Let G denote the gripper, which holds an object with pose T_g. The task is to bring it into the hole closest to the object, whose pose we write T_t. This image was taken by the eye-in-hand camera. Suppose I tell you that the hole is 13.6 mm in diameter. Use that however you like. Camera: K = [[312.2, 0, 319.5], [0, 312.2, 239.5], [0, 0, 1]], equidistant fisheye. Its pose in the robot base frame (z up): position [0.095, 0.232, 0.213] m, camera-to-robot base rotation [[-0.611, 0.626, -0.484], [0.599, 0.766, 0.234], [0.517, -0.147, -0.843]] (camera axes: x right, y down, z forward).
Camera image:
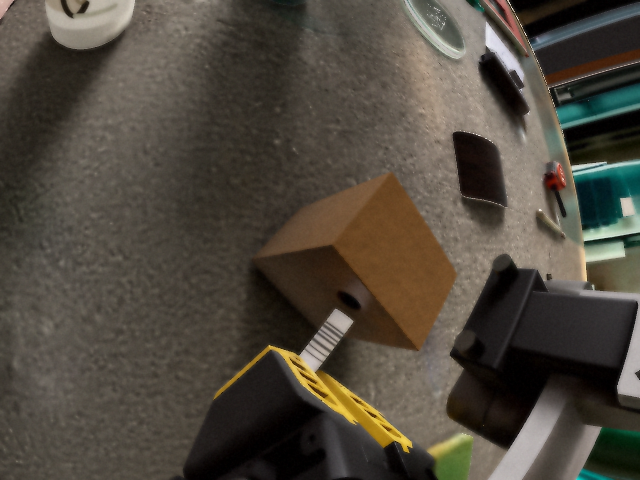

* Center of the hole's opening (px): (348, 300)
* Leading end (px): (344, 315)
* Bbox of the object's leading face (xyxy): [335, 308, 353, 321]
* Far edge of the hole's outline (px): (345, 305)
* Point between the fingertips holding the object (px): (300, 369)
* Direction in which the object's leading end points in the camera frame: [0.60, -0.76, 0.23]
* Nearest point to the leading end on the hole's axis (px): (342, 309)
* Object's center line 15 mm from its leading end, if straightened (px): (326, 339)
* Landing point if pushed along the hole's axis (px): (350, 306)
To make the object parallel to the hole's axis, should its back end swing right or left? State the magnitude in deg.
1° right
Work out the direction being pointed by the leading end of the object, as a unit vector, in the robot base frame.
[-0.96, -0.17, 0.23]
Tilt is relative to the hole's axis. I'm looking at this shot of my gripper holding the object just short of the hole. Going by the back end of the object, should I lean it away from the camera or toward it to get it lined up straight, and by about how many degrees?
Toward the camera, 15°
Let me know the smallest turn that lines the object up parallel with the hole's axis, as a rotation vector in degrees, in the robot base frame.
[1, -13, -7]
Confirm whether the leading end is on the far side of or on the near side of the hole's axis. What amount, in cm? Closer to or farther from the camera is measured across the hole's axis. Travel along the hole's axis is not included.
0.47 cm to the far side
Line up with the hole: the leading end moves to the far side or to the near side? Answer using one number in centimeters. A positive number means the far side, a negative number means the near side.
-0.47
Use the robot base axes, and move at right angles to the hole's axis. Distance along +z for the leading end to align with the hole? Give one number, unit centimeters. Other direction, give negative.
0.29
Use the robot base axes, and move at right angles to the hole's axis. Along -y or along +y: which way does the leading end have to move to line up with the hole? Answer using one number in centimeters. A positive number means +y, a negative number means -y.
-0.44
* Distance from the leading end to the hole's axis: 0.53 cm
